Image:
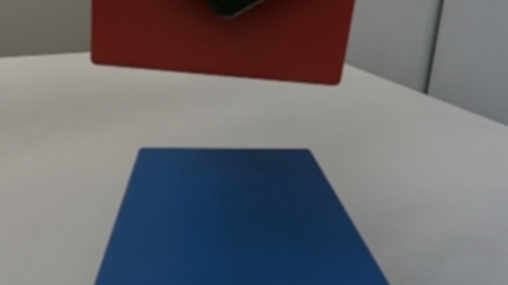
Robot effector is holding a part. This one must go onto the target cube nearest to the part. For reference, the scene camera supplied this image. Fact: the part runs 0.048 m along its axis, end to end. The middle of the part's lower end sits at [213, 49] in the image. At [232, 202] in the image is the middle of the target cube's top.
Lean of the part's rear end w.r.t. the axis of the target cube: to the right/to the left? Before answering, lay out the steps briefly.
Bottom at [213, 49]
10 mm back along its center line: [217, 8]
If it were straight, that would be at [214, 8]
The difference has a component of 3.0 px to the right
At about 4.17 px/mm, that's 3.0 / 4.17 = 0.7 mm
Its rear end leans asin(0.7 / 10) = 4° that way, so its bottom points to the left
Answer: right
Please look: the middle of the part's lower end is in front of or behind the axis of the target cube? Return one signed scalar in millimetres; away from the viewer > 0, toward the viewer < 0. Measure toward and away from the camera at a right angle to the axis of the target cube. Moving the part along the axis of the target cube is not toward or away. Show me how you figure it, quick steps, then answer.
Bottom at [213, 49], target cube at [232, 202]
Gap along the axis ≈ 29.2 mm
Pushed straight on, it lands at [211, 155]
Its miss has a component of 44.8 px away from the viewer
Scale that way ≈ 2.42 px/mm
Offset = 44.8 / 2.42 = 18.5 mm
Answer: 18.5
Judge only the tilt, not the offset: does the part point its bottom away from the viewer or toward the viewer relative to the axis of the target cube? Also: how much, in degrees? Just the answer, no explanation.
toward, 1°
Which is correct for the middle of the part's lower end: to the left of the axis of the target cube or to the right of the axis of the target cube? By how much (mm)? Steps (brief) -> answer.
Bottom at [213, 49], target cube at [232, 202]
Gap along the axis ≈ 29.2 mm
Pushed straight on, it lands at [211, 155]
Its miss has a component of 22.3 px to the left
Scale that way ≈ 4.17 px/mm
Offset = 22.3 / 4.17 = 5.3 mm
Answer: left, 5.3 mm
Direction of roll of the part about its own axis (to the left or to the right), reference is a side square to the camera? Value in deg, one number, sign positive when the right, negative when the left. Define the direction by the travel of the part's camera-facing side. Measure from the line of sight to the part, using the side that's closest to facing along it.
2
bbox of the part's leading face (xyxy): [87, 26, 342, 88]
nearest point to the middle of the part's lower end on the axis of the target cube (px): [237, 72]
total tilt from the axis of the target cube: 4°
